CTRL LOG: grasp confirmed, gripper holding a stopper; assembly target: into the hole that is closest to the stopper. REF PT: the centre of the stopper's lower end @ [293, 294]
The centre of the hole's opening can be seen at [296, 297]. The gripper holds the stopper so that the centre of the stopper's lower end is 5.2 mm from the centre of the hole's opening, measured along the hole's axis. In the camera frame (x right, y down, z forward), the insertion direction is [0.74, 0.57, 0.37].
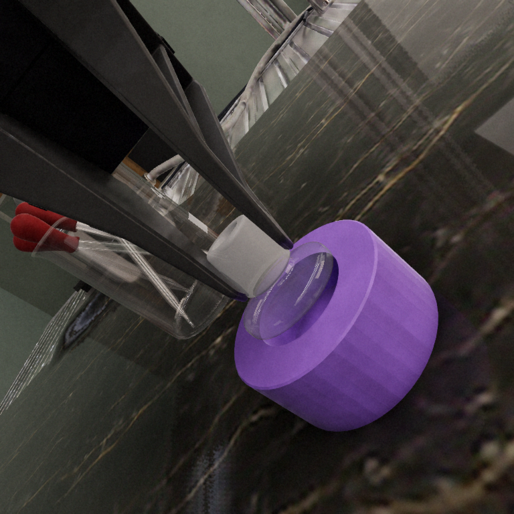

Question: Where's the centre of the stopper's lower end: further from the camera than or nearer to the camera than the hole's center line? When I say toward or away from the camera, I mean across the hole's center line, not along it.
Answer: Nearer
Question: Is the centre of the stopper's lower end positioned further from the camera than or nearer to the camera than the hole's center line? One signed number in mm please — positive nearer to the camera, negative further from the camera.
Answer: +6.5
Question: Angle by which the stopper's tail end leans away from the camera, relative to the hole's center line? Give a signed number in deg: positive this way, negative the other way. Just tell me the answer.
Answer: +7
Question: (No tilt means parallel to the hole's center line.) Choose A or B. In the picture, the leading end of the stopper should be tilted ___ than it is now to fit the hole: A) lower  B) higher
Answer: B
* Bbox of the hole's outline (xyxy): [259, 252, 338, 346]
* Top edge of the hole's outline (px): [329, 253]
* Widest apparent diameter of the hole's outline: 110 px
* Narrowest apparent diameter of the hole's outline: 54 px
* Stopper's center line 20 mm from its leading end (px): [249, 256]
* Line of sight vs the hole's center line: 61°
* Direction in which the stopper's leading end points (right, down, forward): [0.73, 0.63, 0.25]
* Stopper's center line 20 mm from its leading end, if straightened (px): [248, 261]
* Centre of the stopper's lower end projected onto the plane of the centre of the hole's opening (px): [304, 302]
